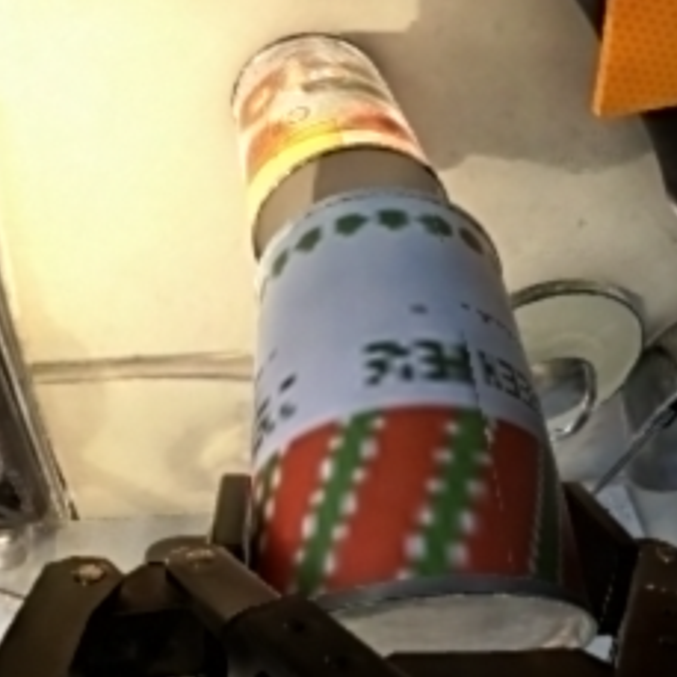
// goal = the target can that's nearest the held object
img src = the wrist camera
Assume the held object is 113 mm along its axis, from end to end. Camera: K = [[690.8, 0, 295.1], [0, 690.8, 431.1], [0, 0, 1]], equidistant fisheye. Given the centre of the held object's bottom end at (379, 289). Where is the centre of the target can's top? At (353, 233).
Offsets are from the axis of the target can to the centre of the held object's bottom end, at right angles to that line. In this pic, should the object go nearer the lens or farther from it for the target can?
Farther

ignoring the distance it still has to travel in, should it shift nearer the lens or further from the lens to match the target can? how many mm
further from the lens, 16 mm

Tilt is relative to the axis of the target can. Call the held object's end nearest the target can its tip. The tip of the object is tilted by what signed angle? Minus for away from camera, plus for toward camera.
-3°

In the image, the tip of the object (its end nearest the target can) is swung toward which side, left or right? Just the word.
right
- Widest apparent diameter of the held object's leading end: 246 px
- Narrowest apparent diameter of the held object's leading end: 184 px
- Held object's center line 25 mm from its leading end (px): (387, 349)
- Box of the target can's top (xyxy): [251, 145, 451, 306]
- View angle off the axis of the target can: 40 degrees
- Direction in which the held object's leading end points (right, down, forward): [0.00, -0.80, 0.60]
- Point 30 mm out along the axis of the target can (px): (370, 286)
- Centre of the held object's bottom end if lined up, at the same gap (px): (383, 326)
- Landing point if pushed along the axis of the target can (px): (348, 198)
